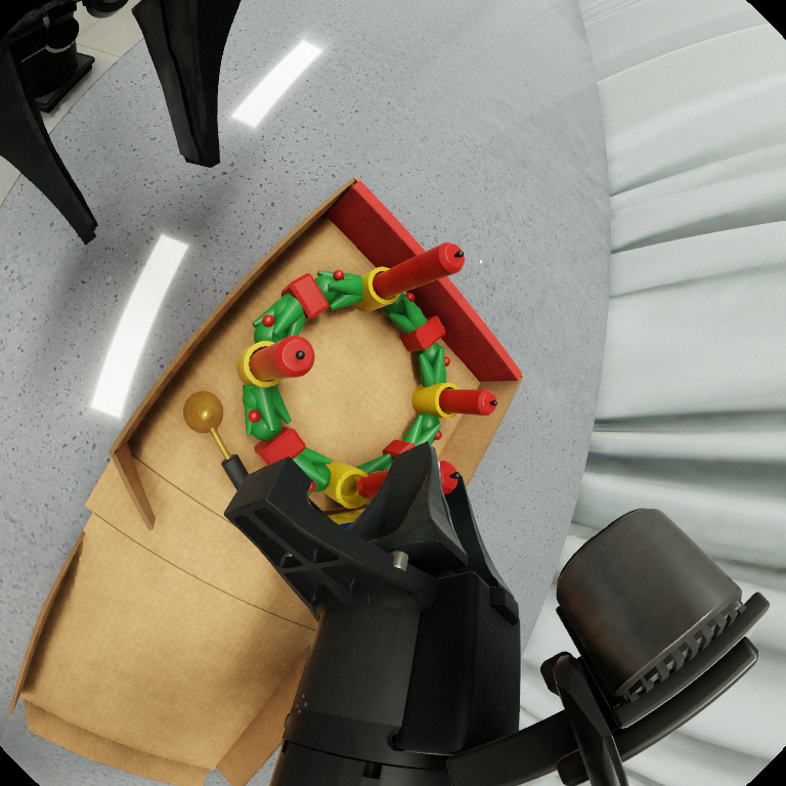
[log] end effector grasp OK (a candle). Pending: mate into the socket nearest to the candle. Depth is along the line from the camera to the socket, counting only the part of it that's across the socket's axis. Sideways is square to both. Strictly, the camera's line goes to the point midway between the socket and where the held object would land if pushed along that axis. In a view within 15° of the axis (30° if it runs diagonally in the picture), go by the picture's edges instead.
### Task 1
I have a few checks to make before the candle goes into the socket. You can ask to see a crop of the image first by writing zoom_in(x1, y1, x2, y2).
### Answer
zoom_in(320, 450, 430, 560)
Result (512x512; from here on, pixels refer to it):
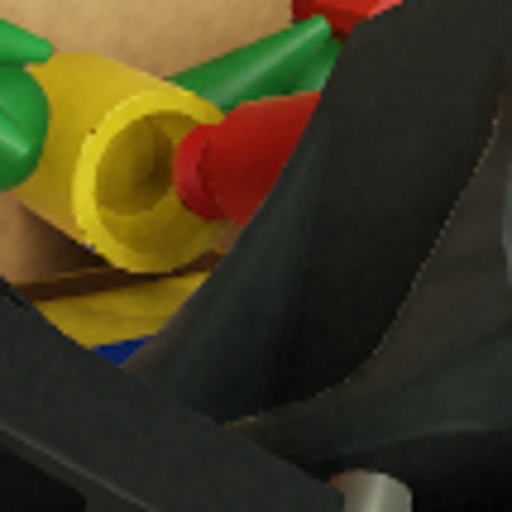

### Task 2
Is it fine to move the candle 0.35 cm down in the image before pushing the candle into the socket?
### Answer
No. Swing the candle's rear end 21° down in the image and 5° closer to the camera, pivoting on its leading end. Then make that move, and guide it straight in.
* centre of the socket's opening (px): (161, 182)
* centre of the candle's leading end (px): (203, 173)
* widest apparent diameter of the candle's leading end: 97 px
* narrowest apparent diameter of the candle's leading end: 73 px
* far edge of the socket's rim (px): (217, 211)
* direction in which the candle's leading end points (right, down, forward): [-0.72, 0.26, 0.65]
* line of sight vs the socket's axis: 30°
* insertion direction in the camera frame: [-0.54, -0.01, 0.84]
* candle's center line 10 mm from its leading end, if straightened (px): (243, 192)
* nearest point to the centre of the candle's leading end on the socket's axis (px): (180, 193)
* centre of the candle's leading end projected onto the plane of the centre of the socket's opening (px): (184, 163)
